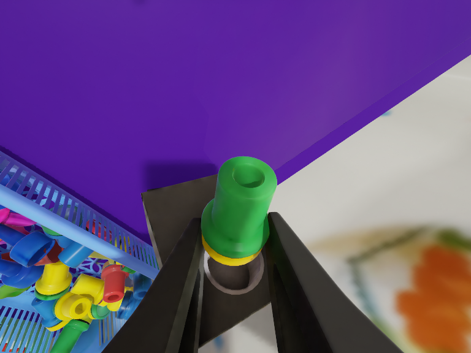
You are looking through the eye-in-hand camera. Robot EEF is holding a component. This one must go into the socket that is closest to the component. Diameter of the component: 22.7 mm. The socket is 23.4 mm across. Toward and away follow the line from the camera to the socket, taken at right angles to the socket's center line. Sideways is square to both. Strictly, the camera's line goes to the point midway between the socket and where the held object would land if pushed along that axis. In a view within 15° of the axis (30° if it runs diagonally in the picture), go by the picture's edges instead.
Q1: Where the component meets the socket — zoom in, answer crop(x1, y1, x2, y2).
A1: crop(140, 140, 330, 330)
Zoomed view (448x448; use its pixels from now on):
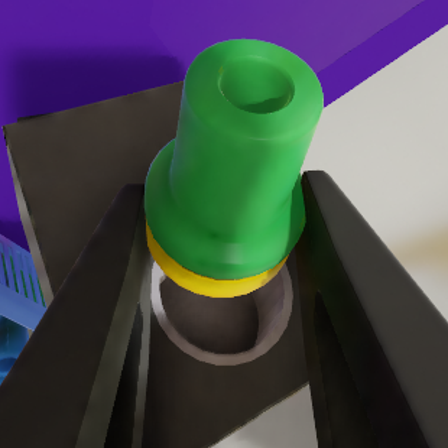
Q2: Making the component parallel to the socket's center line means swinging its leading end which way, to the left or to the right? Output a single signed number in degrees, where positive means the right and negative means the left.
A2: -4
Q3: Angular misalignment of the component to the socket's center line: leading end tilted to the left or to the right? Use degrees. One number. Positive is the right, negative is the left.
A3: 4
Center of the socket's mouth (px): [223, 284]
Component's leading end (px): [218, 223]
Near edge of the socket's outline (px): [193, 346]
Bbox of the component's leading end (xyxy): [144, 162, 290, 298]
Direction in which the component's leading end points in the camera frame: [-0.14, 0.68, 0.72]
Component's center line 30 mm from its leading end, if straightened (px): [273, 99]
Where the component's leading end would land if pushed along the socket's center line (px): [195, 277]
